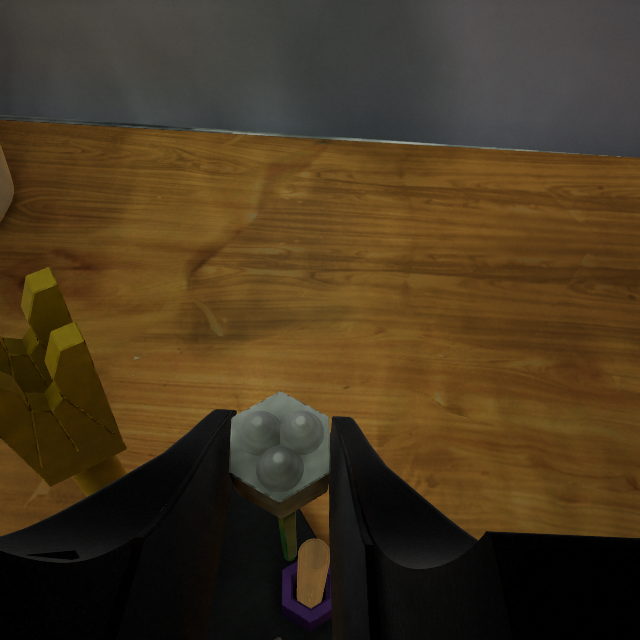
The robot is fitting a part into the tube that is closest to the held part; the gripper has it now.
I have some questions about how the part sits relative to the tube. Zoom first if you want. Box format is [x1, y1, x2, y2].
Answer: [220, 470, 340, 590]
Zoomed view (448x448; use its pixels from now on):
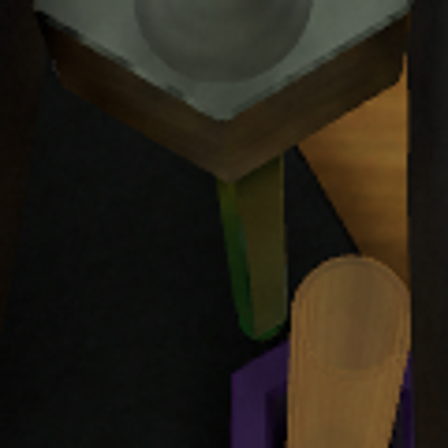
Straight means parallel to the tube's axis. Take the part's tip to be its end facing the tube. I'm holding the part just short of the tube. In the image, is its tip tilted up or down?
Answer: Up
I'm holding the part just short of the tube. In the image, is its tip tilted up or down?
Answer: Up
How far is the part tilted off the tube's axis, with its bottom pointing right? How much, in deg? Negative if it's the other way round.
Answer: +0.7
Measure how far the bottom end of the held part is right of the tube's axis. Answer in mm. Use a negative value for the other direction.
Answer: -9.3
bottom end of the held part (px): (261, 319)
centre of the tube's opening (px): (352, 317)
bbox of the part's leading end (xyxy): [240, 297, 282, 341]
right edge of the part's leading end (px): (282, 319)
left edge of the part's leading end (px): (240, 319)
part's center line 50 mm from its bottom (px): (253, 230)
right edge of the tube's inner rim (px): (404, 317)
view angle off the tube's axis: 14.8°
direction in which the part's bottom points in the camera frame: [-0.03, 0.47, 0.88]
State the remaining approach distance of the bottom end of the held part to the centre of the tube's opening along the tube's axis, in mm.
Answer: Can't tell exactly when looking along the axis: roughly 0 to 7 mm. A look from the side would help.
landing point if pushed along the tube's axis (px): (261, 323)
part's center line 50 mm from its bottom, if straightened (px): (263, 162)
